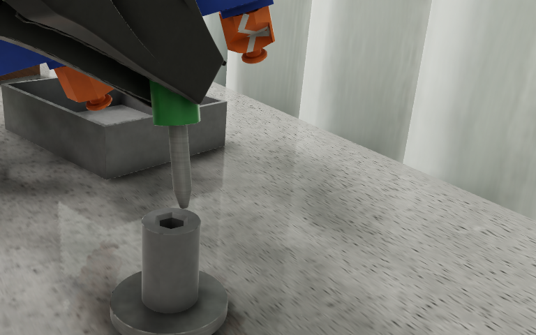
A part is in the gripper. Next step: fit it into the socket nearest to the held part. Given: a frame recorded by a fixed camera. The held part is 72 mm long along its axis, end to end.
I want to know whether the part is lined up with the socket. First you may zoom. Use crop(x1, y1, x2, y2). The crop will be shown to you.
crop(120, 110, 260, 250)
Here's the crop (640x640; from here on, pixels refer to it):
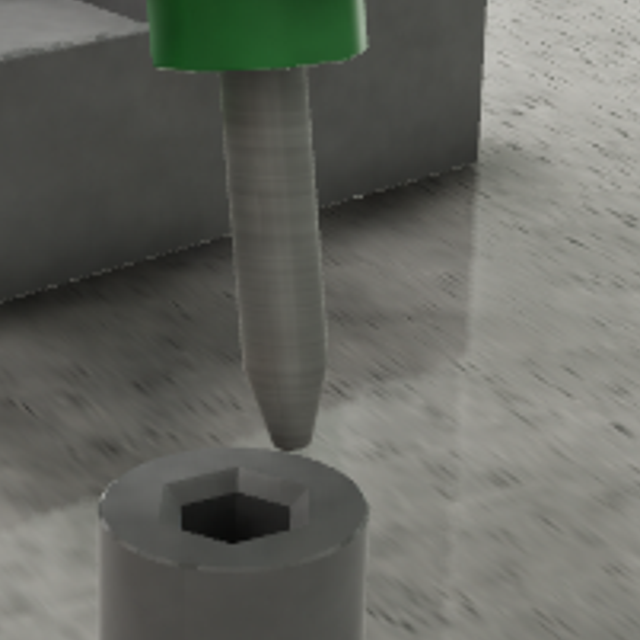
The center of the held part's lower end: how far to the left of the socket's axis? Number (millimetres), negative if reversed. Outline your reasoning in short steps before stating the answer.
Bottom at [292, 447], socket at [234, 504]
Gap along the axis ≈ 4.2 mm
Pushed straight in, it lands at [291, 492]
Its miss has a component of 56.5 px to the right
Scale that way ≈ 12.24 px/mm
Offset = 56.5 / 12.24 = 4.6 mm
Answer: -4.6
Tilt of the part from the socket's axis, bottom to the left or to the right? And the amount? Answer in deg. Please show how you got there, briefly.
Bottom at [292, 447]
30 mm back along its center line: [263, 84]
If it were straight, that would be at [302, 100]
The difference has a component of 39.4 px to the left
At about 12.74 px/mm, that's 39.4 / 12.74 = 3.1 mm
Its upper end leans asin(3.1 / 30) = 6° that way, so its bottom points to the right
Answer: right, 6°
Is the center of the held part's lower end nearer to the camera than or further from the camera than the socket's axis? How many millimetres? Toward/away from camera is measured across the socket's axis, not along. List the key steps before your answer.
Bottom at [292, 447], socket at [234, 504]
Gap along the axis ≈ 4.2 mm
Pushed straight in, it lands at [291, 492]
Its miss has a component of 13.0 px further from the camera
Scale that way ≈ 5.54 px/mm
Offset = 13.0 / 5.54 = 2.3 mm
Answer: further, 2.3 mm
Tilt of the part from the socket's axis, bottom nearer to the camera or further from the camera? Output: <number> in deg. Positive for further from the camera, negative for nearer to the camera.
-11
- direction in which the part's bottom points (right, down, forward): [0.05, 0.98, 0.19]
